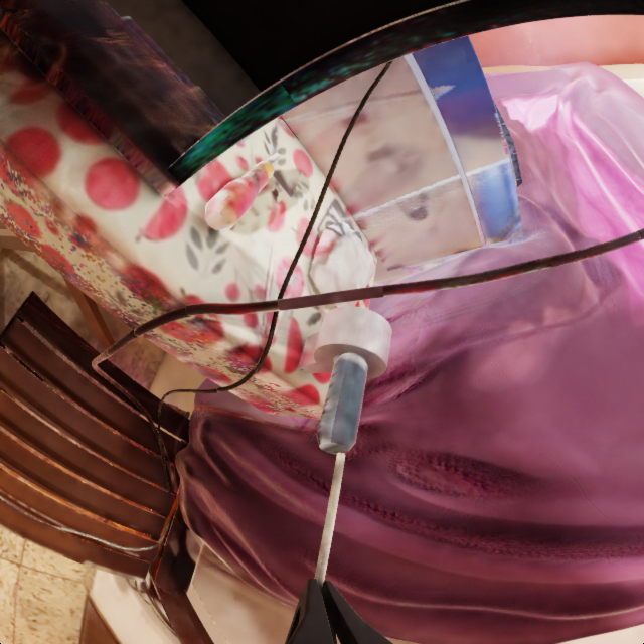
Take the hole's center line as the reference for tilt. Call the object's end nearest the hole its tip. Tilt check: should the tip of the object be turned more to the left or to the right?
right

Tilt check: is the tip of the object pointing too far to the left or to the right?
left

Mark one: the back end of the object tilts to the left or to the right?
right

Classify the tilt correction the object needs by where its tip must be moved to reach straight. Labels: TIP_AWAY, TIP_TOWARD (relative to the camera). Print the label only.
TIP_TOWARD

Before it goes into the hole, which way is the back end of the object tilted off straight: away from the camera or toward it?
The back end is tilted 12° toward the camera.

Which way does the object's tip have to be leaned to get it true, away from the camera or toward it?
Toward

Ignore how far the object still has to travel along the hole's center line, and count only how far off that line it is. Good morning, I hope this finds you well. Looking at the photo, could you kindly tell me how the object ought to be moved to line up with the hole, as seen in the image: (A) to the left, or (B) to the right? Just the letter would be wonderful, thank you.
A

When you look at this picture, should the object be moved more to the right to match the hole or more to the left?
left

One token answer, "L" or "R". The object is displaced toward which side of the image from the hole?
R

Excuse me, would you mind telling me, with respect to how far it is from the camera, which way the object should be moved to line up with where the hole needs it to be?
Farther from the camera

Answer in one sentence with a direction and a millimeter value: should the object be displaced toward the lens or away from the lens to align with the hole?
It should be displaced 11 mm away from the lens.

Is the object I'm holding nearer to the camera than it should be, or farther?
It's nearer than it should be.
